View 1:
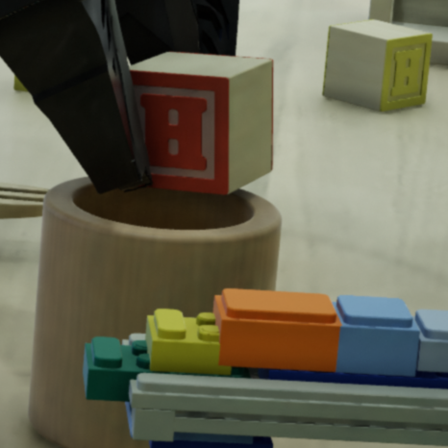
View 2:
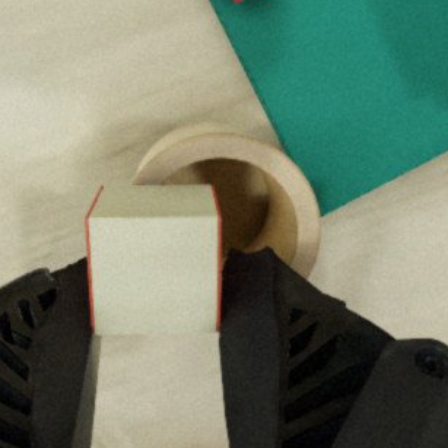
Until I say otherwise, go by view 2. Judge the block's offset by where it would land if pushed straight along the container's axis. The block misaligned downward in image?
No
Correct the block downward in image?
Yes
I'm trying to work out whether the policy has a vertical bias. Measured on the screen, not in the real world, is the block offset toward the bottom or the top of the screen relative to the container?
Top
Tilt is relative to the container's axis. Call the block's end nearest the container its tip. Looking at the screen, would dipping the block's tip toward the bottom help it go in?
Yes
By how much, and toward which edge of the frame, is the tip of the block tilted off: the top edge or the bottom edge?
5.2° toward the top edge
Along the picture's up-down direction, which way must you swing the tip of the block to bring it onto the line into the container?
Downward
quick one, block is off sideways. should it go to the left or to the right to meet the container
to the right
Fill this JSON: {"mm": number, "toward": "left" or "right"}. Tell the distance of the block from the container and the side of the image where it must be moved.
{"mm": 17, "toward": "right"}
